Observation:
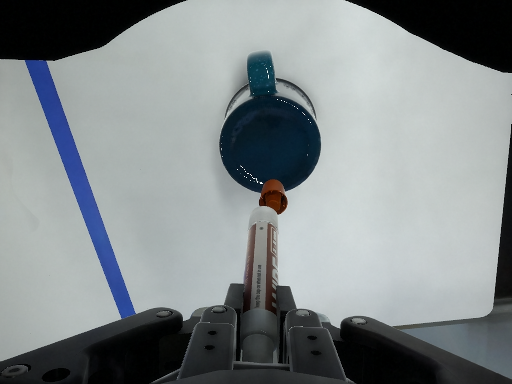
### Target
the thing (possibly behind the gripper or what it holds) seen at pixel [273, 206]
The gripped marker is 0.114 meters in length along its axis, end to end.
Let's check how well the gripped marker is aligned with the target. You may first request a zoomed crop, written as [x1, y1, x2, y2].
[200, 190, 300, 290]
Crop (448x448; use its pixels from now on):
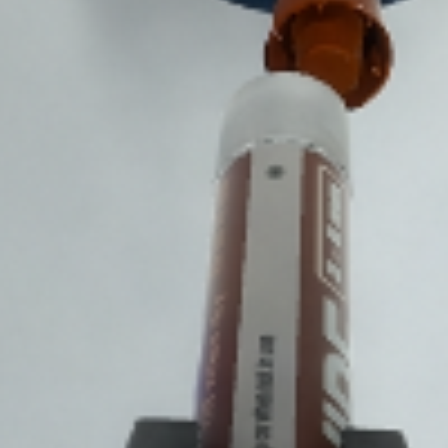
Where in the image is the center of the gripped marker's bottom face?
(285, 126)
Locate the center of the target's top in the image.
(328, 74)
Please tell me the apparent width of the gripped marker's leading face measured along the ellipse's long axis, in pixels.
131 px
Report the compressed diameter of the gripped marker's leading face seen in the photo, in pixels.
108 px
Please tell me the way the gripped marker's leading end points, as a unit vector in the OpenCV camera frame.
[0.04, -0.49, 0.87]
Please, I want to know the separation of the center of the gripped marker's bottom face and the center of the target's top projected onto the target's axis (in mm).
10.3 mm
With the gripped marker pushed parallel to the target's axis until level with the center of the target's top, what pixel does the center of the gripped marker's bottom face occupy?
(286, 92)
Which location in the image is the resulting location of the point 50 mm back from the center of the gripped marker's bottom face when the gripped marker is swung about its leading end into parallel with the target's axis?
(276, 335)
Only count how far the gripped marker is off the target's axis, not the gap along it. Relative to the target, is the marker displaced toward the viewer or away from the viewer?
Away from the viewer
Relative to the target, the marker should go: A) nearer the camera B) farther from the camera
A
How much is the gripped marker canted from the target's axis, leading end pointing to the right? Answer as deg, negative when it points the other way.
0.2
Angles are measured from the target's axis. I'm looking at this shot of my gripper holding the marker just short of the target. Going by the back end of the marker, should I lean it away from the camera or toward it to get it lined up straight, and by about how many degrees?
Toward the camera, 6.2°
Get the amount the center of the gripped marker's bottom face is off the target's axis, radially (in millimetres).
6.6 mm
